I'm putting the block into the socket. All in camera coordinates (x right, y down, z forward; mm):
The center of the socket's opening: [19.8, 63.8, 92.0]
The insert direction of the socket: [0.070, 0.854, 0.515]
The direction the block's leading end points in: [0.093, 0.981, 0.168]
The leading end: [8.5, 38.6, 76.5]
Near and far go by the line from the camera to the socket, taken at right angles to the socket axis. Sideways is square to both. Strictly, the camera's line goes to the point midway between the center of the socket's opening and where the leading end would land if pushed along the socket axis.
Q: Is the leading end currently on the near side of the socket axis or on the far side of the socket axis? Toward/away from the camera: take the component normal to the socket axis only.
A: near side

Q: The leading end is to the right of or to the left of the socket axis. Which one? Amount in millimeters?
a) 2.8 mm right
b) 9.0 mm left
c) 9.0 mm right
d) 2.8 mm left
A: b

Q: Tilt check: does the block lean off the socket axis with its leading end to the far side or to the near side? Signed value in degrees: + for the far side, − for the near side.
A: -21

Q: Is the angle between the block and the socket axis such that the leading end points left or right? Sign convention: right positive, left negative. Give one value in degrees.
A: 5
